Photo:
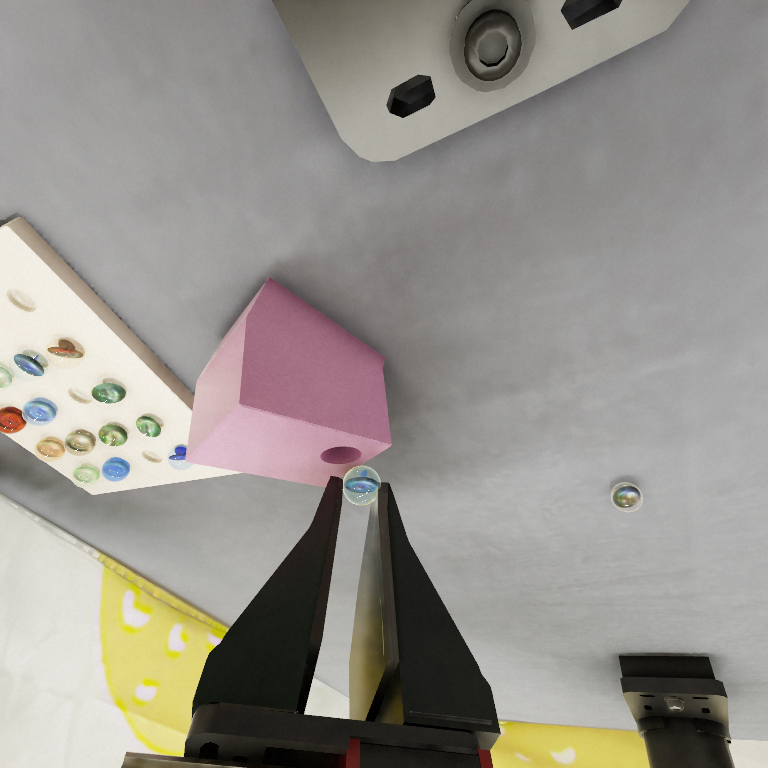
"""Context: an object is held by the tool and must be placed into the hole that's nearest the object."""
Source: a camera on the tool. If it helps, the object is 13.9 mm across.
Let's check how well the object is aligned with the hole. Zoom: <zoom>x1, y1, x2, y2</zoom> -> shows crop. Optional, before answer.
<zoom>290, 430, 410, 550</zoom>
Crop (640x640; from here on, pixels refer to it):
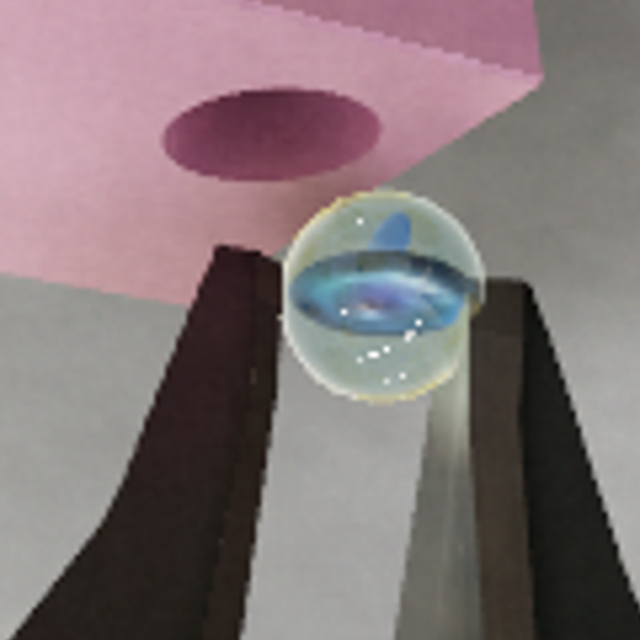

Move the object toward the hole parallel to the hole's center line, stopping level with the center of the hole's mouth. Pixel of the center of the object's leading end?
x=383, y=183

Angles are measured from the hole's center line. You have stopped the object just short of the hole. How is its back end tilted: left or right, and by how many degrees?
Left, 5°

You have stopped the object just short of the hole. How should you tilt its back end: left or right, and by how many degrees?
Right, 5°

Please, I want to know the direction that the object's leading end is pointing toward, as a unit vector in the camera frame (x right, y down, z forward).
[-0.01, -0.77, 0.63]

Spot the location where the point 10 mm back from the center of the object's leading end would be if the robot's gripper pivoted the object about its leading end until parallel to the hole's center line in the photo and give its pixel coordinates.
x=395, y=342

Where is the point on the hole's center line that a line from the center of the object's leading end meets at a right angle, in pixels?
x=273, y=157

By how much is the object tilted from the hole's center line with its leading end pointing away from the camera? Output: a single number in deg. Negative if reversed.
6

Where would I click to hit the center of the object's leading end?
x=385, y=203

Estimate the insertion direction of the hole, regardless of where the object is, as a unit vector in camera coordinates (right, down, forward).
[-0.10, -0.83, 0.55]

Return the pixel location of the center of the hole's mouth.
x=272, y=136

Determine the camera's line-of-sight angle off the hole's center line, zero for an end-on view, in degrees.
65°

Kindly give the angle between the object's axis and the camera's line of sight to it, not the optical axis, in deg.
61°

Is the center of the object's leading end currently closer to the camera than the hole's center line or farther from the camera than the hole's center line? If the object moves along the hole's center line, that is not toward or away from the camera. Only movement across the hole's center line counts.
Farther

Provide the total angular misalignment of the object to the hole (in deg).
8°
